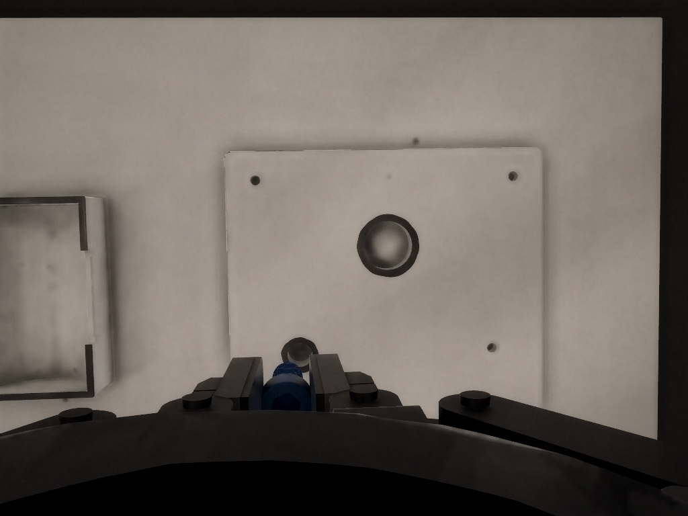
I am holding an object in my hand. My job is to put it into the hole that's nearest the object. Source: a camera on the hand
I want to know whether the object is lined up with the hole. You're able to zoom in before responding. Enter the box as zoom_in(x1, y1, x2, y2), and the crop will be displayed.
zoom_in(230, 290, 360, 420)
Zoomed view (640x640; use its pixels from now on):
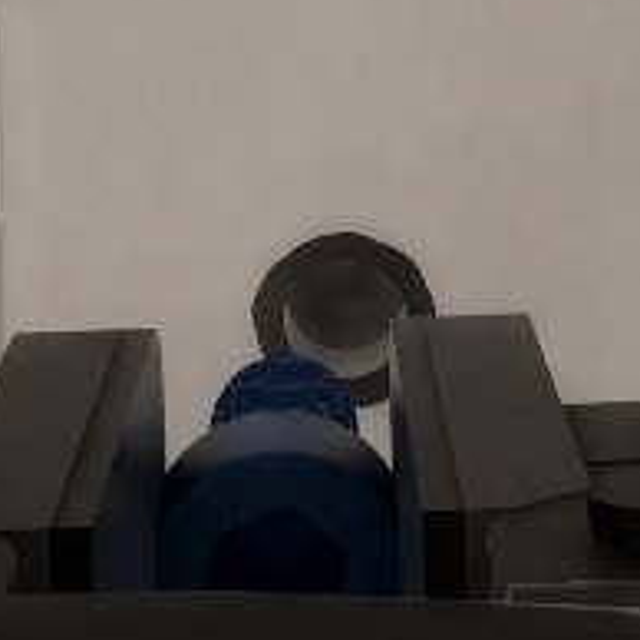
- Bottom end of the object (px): [284, 427]
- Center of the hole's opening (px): [345, 320]
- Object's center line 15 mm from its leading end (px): [282, 503]
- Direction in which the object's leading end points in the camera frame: [-0.08, -0.07, 0.99]
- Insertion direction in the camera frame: [-0.06, -0.06, 1.00]
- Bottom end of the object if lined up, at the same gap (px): [340, 517]
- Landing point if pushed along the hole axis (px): [301, 249]
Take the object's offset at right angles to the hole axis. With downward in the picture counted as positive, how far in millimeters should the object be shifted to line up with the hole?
+5.1 mm
